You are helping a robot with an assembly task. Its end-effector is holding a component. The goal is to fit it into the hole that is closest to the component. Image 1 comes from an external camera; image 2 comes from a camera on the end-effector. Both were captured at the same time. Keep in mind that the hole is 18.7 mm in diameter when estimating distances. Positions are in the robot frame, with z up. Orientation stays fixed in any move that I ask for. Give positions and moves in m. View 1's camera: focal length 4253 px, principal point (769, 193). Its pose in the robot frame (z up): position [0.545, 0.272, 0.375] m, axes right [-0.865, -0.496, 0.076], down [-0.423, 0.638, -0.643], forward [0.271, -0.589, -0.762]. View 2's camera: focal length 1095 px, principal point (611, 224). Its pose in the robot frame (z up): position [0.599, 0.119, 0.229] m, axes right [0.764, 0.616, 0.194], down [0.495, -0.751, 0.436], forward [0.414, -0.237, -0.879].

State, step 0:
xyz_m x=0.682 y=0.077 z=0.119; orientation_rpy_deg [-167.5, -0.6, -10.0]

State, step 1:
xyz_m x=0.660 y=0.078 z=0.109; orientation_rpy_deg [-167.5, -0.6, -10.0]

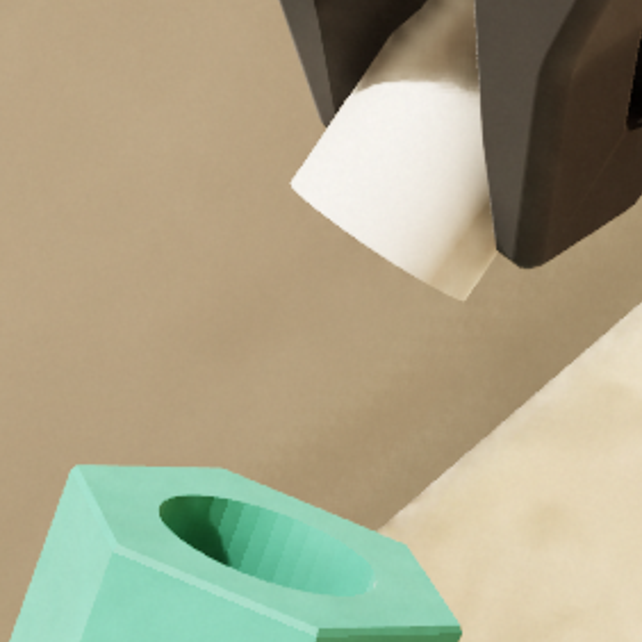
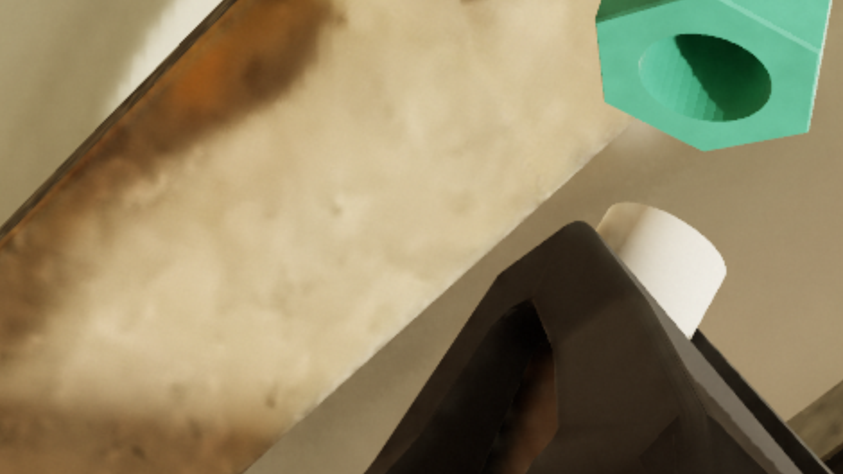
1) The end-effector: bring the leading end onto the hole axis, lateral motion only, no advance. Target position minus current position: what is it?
x=0.000 y=0.000 z=0.000
